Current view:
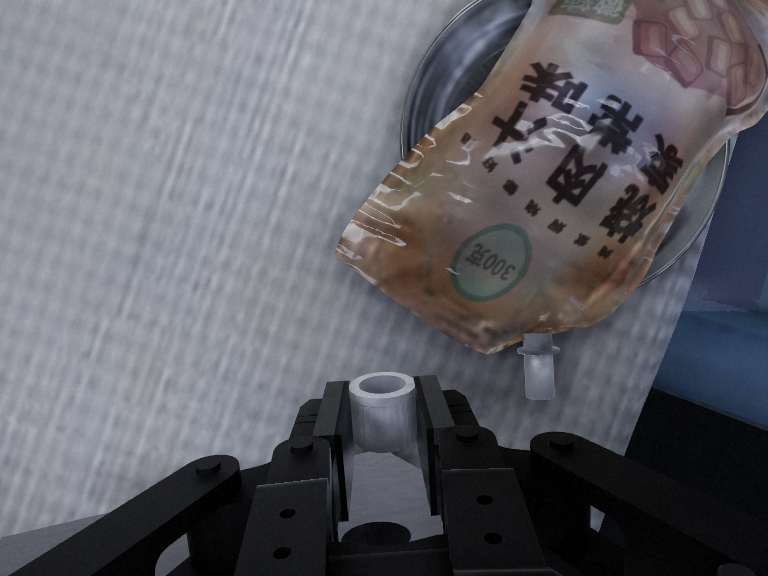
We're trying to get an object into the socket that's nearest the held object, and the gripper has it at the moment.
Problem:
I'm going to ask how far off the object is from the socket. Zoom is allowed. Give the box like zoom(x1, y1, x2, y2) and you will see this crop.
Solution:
zoom(240, 306, 510, 576)
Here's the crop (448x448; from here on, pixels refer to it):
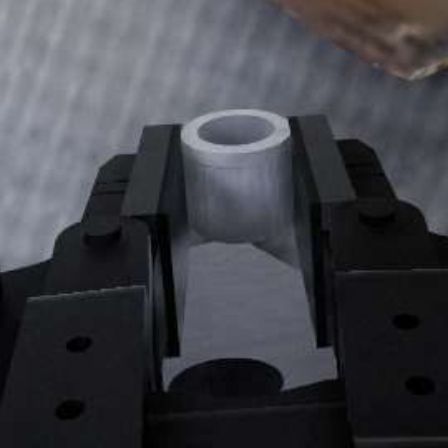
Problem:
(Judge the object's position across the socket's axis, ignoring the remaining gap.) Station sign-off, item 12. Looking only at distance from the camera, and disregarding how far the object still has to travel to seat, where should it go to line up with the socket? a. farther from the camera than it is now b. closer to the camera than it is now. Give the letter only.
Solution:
b
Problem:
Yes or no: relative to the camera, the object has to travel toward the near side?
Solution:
Yes
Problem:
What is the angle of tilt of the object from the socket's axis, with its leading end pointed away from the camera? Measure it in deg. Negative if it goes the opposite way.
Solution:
12
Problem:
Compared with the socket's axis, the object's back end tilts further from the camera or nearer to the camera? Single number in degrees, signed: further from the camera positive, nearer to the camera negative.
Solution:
-12
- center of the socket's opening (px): x=225, y=384
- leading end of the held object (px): x=241, y=218
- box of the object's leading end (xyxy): [187, 193, 295, 246]
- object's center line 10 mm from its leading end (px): x=238, y=165
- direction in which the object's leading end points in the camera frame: [0.05, 0.98, 0.21]
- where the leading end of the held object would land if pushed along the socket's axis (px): x=252, y=372
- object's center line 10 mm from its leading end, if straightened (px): x=237, y=161
